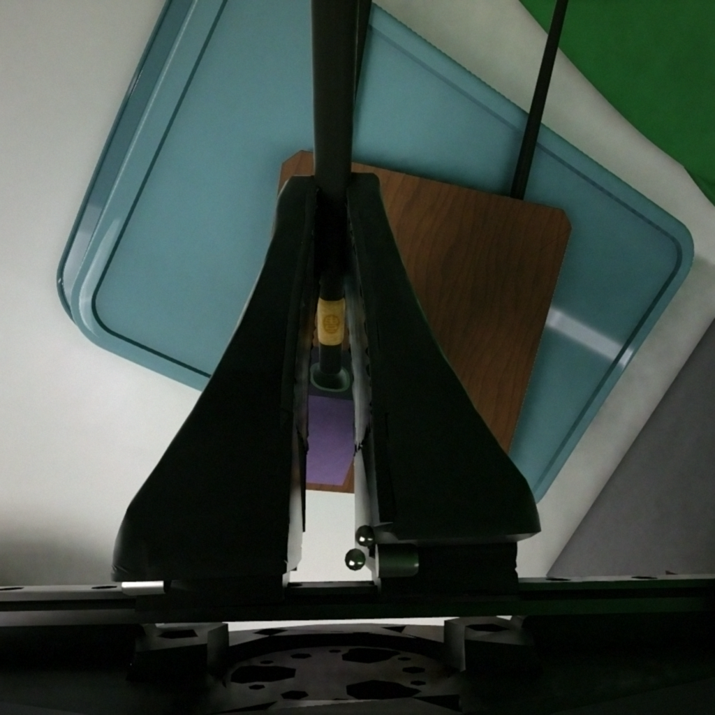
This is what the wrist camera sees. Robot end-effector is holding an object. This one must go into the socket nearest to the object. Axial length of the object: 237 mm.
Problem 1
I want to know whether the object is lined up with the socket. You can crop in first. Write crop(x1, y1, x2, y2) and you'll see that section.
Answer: crop(290, 300, 410, 420)
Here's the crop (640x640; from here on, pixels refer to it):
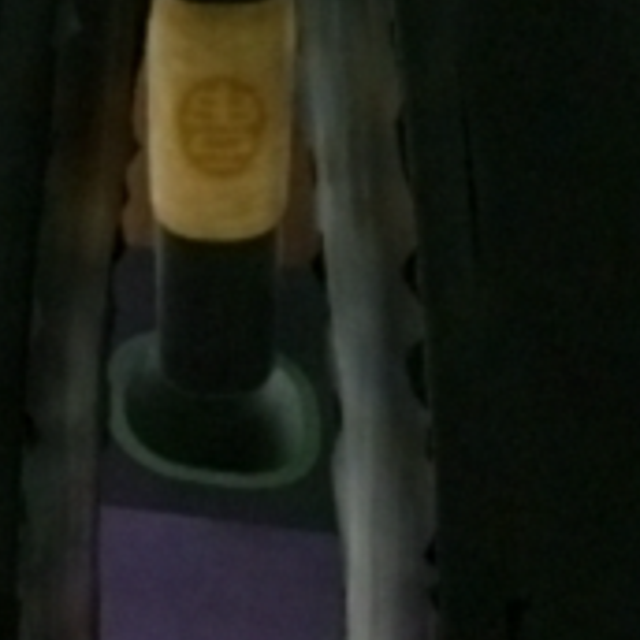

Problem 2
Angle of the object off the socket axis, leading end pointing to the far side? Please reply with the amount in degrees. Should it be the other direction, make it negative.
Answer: 19

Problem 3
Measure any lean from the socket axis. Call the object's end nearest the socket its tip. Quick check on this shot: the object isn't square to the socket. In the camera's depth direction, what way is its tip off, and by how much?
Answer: Away from the camera, 19°

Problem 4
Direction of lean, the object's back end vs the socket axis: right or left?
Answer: Left

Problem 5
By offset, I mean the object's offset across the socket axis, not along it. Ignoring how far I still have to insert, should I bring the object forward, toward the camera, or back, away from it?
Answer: I should bring it forward.

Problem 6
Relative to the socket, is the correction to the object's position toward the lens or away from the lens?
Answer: Toward the lens

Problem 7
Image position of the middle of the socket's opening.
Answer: [213, 407]

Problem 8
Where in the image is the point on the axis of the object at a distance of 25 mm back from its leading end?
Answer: [220, 97]

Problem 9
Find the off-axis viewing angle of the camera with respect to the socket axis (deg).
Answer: 48°

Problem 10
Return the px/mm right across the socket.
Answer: 17.4

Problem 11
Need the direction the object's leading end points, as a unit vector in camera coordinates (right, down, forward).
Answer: [-0.05, 0.52, 0.85]

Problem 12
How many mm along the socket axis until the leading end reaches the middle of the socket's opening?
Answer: 3 mm

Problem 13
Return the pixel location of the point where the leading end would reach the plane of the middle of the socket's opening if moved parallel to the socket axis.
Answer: [207, 387]

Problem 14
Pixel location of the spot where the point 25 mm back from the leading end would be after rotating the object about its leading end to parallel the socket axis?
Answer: [319, 2]

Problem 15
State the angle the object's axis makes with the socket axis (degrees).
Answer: 21°

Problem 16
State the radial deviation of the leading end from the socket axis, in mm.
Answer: 2 mm
